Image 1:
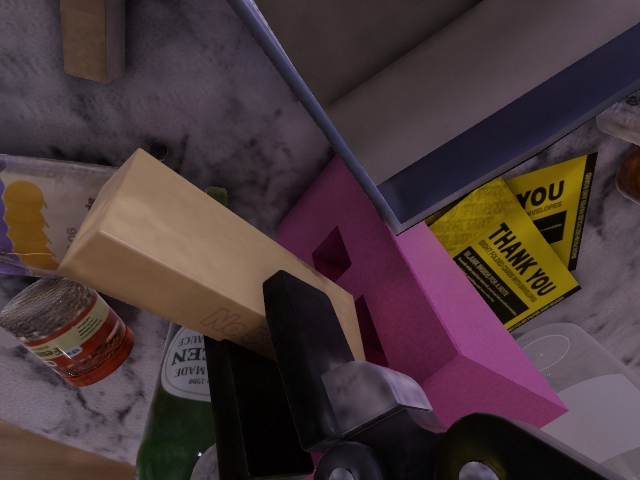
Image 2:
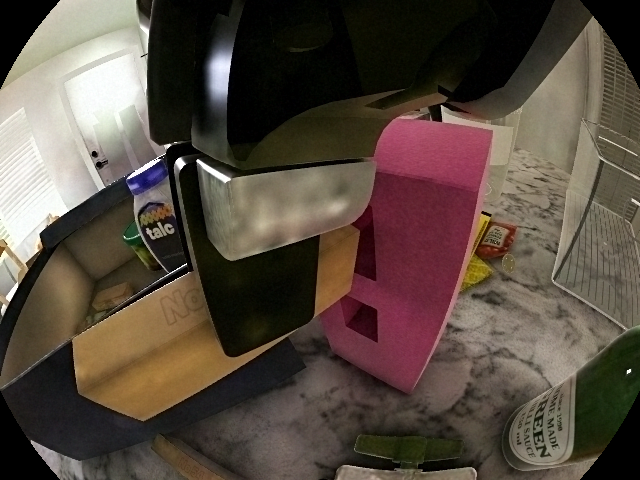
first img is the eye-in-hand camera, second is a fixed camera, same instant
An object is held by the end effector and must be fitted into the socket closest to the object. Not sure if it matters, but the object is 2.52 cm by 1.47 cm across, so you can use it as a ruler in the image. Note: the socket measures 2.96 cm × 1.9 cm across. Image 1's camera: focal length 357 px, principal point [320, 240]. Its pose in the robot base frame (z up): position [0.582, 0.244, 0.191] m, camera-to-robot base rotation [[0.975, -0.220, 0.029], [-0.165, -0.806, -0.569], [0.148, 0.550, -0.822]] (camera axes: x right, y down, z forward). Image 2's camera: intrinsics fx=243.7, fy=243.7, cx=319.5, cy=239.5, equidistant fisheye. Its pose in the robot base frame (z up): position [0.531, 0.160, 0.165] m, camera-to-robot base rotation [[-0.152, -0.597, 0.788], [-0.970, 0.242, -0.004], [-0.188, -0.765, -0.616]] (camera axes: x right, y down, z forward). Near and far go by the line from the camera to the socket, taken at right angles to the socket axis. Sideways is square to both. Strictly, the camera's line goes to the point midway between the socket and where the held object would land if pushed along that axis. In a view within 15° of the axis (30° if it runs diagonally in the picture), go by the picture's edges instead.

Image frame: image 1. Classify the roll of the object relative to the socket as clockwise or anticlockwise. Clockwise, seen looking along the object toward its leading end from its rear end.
clockwise
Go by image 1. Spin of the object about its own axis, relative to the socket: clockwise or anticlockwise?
clockwise
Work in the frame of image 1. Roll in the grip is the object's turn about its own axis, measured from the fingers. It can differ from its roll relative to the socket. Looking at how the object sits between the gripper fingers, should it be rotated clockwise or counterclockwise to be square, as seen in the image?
Counterclockwise
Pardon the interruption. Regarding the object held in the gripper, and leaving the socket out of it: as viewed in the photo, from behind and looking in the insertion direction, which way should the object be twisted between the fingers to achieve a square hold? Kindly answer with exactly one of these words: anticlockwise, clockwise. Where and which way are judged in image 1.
anticlockwise
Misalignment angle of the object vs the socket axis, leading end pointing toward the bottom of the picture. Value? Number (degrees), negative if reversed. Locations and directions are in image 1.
3
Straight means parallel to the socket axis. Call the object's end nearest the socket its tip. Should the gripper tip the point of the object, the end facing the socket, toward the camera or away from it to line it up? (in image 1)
Toward the camera
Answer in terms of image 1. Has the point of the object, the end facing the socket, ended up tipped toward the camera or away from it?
Away from it
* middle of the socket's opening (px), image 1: [354, 344]
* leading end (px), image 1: [341, 338]
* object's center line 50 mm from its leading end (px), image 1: [210, 265]
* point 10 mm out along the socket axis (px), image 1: [330, 333]
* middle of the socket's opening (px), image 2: [348, 239]
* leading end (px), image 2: [338, 250]
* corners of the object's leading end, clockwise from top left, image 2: [322, 204], [361, 230], [351, 291], [321, 265]
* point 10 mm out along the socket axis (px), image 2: [329, 259]
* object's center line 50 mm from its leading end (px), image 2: [182, 343]
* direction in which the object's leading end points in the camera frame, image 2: [0.76, -0.43, 0.49]
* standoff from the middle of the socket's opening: 6 mm
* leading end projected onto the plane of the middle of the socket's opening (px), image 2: [348, 239]
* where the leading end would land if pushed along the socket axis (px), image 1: [354, 344]
